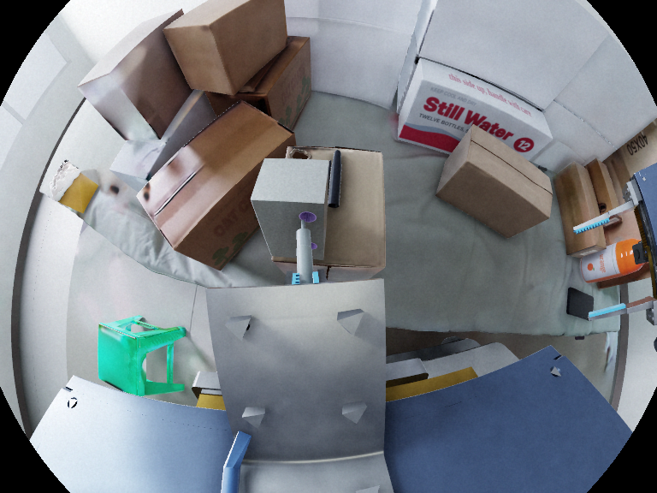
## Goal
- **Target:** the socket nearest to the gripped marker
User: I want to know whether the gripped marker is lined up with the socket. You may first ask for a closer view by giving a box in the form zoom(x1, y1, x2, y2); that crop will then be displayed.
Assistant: zoom(250, 180, 350, 280)
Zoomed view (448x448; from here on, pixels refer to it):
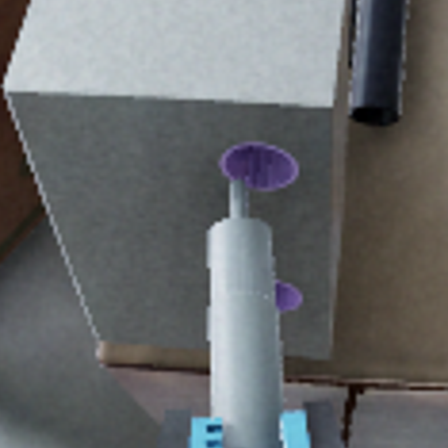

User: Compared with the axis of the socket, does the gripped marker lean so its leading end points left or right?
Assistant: Left

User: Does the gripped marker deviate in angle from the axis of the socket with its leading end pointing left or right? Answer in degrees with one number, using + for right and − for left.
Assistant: -9

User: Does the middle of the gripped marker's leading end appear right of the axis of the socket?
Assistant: No

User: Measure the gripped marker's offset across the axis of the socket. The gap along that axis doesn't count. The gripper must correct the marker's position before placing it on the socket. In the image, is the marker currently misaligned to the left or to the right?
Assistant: To the left
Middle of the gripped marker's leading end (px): [237, 180]
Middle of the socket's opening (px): [259, 167]
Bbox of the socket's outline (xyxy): [224, 145, 293, 187]
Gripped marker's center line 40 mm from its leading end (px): [250, 429]
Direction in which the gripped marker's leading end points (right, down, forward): [-0.09, -0.88, 0.47]
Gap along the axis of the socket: 3 mm
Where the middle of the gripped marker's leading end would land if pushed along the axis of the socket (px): [240, 161]
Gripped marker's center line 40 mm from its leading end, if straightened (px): [201, 427]
